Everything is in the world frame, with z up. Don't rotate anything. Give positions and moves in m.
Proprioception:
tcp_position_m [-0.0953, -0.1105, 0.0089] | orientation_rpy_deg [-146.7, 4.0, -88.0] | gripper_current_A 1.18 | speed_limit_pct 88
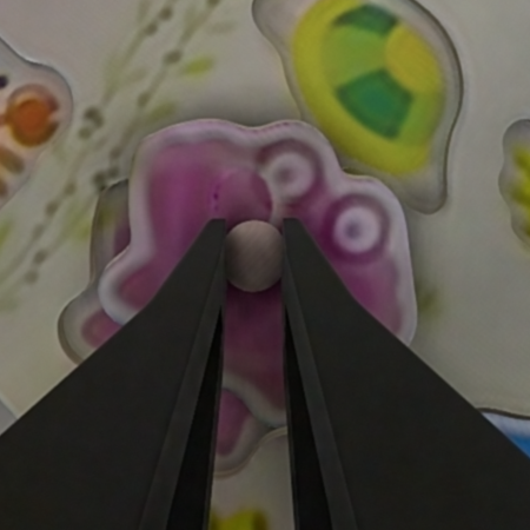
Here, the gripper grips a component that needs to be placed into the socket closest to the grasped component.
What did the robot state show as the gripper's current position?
[-0.0953, -0.1105, 0.0089]
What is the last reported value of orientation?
[-146.7, 4.0, -88.0]
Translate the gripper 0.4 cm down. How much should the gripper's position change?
[0.0000, 0.0000, -0.0040]
